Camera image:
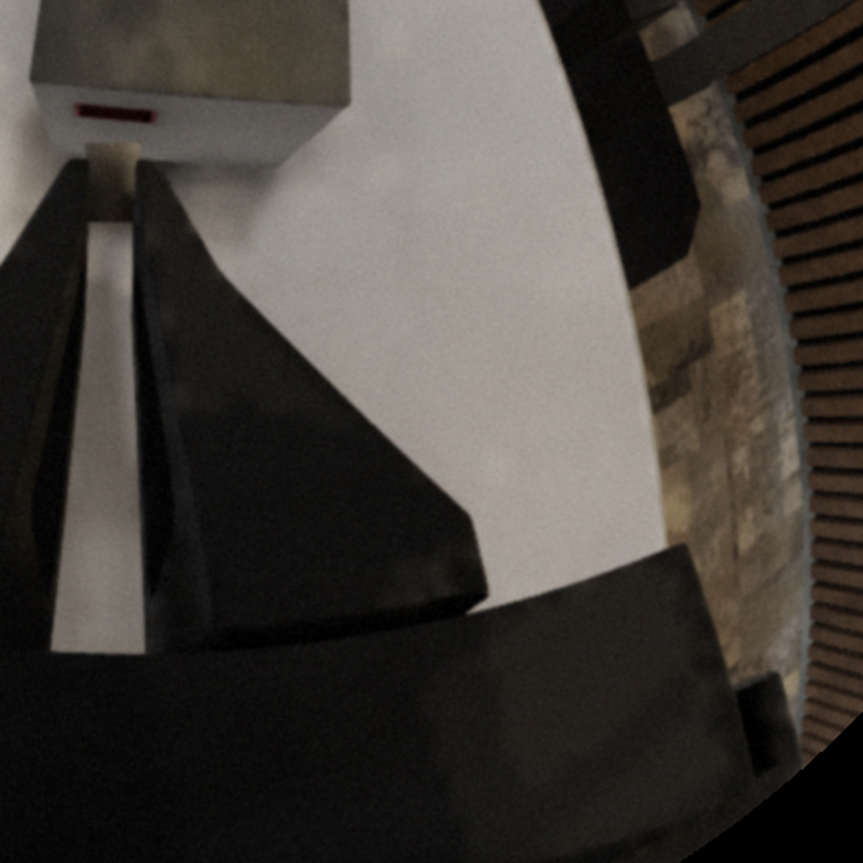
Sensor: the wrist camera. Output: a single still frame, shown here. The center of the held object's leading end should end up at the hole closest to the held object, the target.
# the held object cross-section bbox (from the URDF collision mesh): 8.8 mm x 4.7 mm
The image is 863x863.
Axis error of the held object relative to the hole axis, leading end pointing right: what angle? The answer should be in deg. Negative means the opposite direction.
-4.6
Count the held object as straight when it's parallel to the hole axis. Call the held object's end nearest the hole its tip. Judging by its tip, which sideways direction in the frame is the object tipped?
Left
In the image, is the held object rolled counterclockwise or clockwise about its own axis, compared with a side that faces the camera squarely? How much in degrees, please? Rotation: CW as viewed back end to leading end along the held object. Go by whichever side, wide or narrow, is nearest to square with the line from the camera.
counterclockwise, 0.3°
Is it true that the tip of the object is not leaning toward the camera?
No
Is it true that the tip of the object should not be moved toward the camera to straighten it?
Yes
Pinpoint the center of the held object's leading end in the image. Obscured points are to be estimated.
(112, 142)
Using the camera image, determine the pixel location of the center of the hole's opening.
(115, 113)
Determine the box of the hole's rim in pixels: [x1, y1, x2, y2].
[77, 104, 153, 122]
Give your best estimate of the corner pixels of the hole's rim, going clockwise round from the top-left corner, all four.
(77, 104), (153, 111), (150, 122), (79, 116)
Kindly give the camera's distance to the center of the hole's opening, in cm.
12.1 cm
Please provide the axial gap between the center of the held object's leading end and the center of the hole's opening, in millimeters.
5.3 mm
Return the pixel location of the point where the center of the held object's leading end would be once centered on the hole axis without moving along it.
(112, 145)
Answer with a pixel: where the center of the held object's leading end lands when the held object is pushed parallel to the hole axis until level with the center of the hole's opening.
(115, 109)
